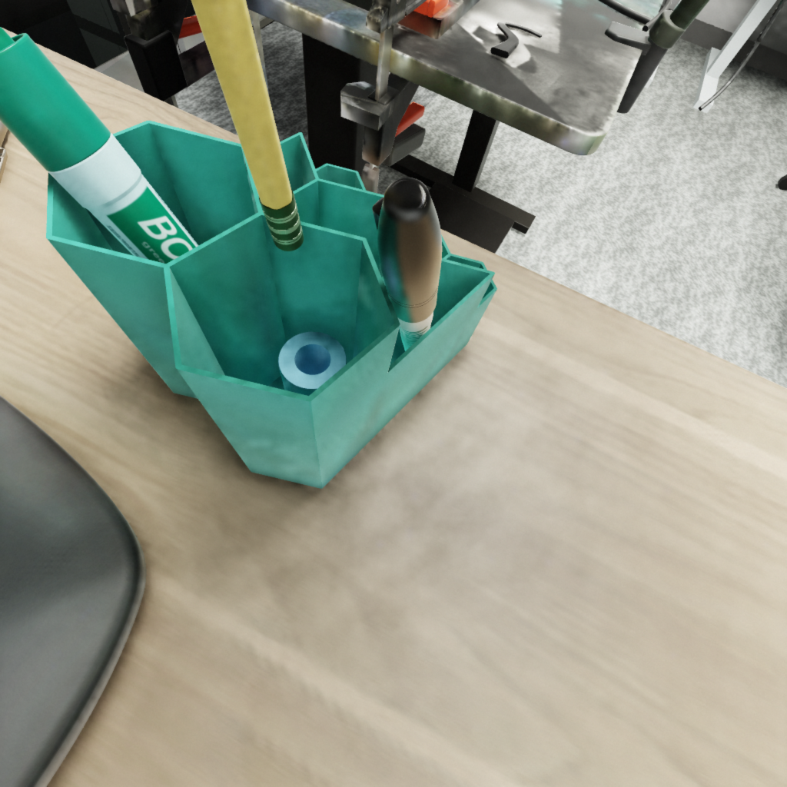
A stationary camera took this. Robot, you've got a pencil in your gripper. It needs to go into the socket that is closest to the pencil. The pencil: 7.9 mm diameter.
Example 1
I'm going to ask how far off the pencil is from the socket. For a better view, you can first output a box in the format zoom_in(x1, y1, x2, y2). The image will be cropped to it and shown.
zoom_in(130, 90, 470, 430)
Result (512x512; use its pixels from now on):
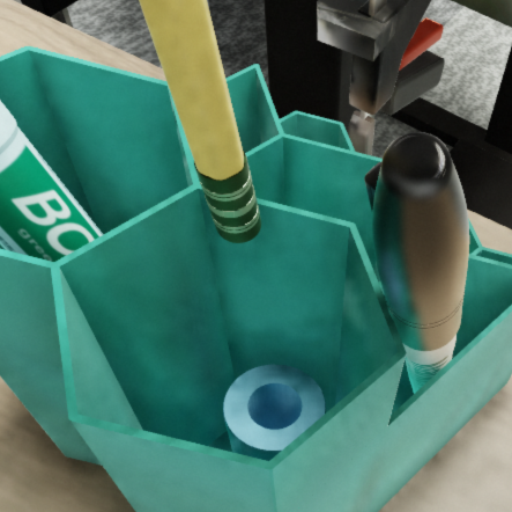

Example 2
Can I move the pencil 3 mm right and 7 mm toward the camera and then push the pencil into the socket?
No. Swing the pencil's top 6° right and 8° away from the camera, pivoting on its leading end. Then make that move, and slide it straight in.

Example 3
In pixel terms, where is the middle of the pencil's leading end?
[239, 225]

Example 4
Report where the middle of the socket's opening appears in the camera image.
[275, 405]

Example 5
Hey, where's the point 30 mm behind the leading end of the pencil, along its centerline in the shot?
[192, 66]

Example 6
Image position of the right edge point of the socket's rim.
[302, 403]

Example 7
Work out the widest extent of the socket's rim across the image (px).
55 px

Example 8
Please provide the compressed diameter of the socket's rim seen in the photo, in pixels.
46 px

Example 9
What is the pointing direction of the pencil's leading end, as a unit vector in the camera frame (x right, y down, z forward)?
[-0.06, 0.29, 0.95]

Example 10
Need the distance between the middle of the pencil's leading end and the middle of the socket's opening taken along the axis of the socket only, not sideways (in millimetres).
49 mm

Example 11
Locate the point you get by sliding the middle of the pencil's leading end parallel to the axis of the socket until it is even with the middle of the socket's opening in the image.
[259, 381]

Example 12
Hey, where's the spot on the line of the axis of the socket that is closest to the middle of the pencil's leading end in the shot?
[260, 257]
